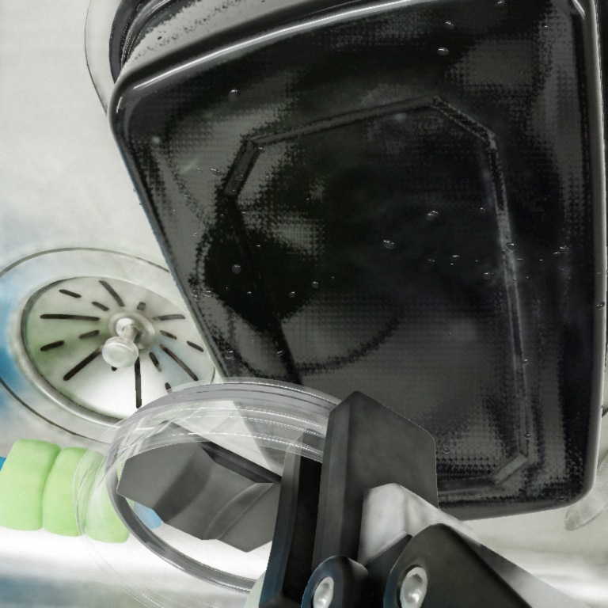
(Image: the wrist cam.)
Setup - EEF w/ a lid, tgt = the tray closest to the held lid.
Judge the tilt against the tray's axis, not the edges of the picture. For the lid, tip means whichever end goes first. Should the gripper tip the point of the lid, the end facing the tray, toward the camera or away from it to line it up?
Toward the camera
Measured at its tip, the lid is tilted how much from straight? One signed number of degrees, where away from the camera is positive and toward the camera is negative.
+2°
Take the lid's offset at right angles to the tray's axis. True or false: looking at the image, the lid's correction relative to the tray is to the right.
True
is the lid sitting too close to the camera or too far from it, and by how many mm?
too far from the camera, 18.6 mm
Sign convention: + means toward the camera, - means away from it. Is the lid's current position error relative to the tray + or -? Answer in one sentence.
The error is -.
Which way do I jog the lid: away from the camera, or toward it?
toward
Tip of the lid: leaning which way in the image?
Right
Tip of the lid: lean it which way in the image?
Left
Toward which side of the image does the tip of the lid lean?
Right
